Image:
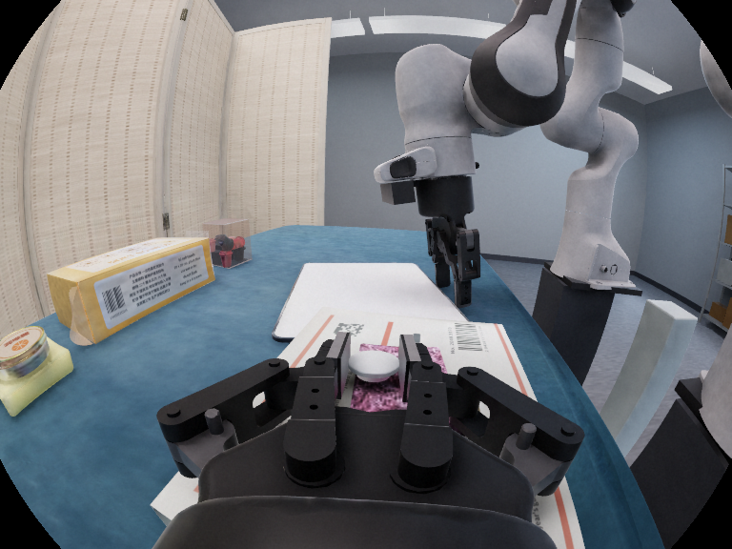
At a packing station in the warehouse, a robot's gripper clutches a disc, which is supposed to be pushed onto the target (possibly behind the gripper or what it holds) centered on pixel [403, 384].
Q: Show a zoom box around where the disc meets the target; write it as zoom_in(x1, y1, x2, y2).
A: zoom_in(190, 210, 520, 540)
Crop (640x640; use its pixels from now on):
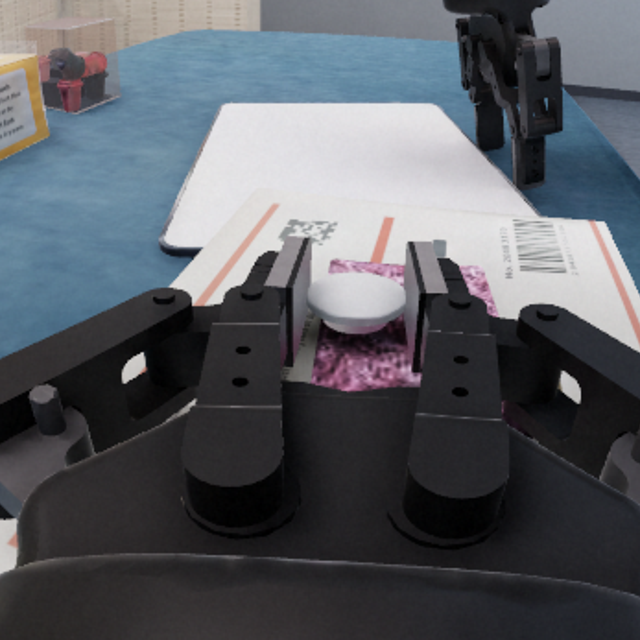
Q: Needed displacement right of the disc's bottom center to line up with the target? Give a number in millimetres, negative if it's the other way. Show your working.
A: Bottom at (355, 317), target at (413, 338)
Gap along the axis ≈ 3.4 mm
Pushed straight on, it lands at (355, 326)
Its miss has a component of 58.8 px left
Scale that way ≈ 3.43 px/mm
Offset = 58.8 / 3.43 = 17.1 mm
=> 17.1
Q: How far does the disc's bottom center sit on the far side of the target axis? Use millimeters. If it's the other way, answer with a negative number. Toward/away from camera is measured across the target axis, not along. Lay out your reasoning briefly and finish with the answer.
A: Bottom at (355, 317), target at (413, 338)
Gap along the axis ≈ 3.4 mm
Pushed straight on, it lands at (355, 326)
Its miss has a component of 7.7 px farther from the camera
Scale that way ≈ 2.09 px/mm
Offset = 7.7 / 2.09 = 3.7 mm
=> 3.7
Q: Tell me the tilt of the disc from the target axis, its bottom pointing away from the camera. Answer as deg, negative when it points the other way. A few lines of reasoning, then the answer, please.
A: Bottom at (355, 317)
10 mm back along its center line: (356, 287)
If it were straight, that would be at (357, 289)
The difference has a component of 2.7 px farther from the camera
At about 1.96 px/mm, that's 2.7 / 1.96 = 1.4 mm
Its upper end leans asin(1.4 / 10) = 8° that way, so its bottom points closer to the camera
=> -8
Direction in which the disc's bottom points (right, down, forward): [-0.03, 0.99, 0.16]
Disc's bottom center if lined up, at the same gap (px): (414, 329)
